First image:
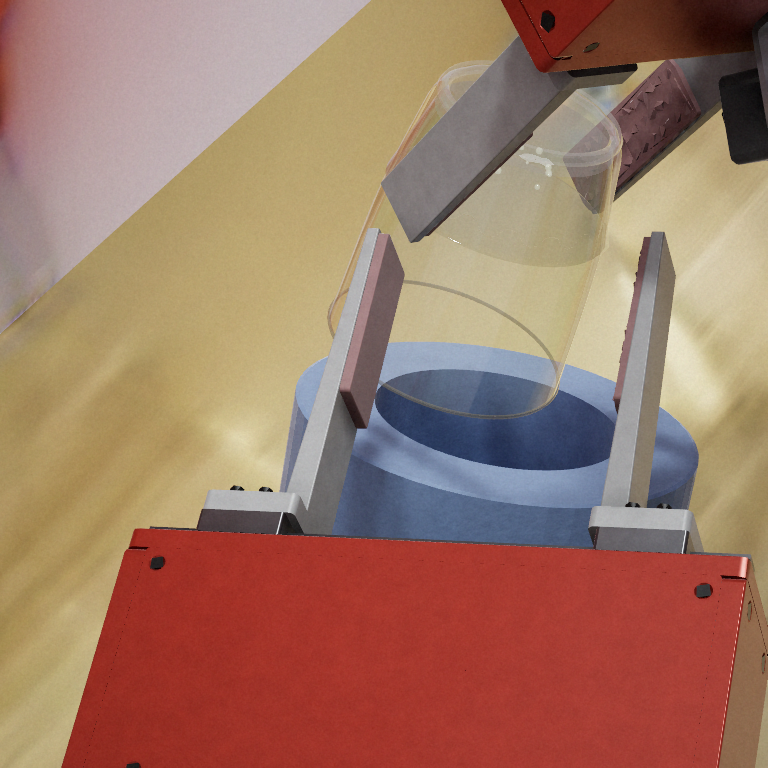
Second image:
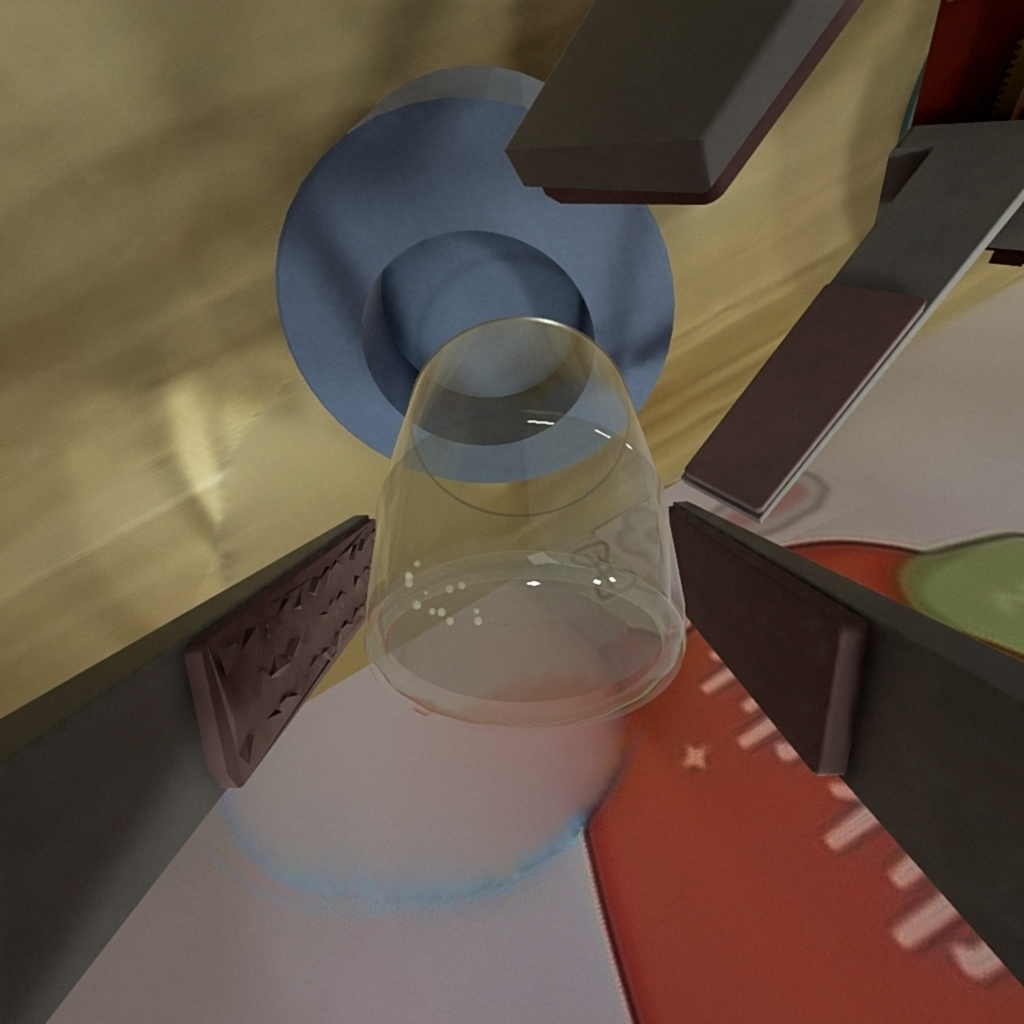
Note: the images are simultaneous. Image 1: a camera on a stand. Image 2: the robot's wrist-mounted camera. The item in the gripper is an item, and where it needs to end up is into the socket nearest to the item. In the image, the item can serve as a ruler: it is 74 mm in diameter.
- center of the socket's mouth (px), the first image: (497, 417)
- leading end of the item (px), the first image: (443, 348)
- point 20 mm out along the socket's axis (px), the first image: (509, 357)
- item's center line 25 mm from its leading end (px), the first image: (468, 279)
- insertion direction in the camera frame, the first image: [-0.16, 0.92, 0.36]
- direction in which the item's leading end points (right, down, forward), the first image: [-0.29, 0.82, 0.50]
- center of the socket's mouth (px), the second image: (479, 362)
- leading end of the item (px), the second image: (519, 433)
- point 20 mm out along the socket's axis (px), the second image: (476, 399)
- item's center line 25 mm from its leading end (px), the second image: (520, 476)
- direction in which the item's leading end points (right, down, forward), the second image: [0.00, -0.65, 0.76]
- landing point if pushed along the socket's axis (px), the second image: (518, 399)
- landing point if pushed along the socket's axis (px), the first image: (433, 404)
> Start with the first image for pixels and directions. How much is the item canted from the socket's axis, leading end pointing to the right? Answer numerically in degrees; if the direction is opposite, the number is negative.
-8.8
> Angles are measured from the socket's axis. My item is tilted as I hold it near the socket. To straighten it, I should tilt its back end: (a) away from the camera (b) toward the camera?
a
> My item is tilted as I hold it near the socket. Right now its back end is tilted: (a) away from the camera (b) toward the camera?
b
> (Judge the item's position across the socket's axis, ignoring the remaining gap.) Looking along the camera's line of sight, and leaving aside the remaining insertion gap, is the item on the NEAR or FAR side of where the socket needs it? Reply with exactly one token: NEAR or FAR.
FAR
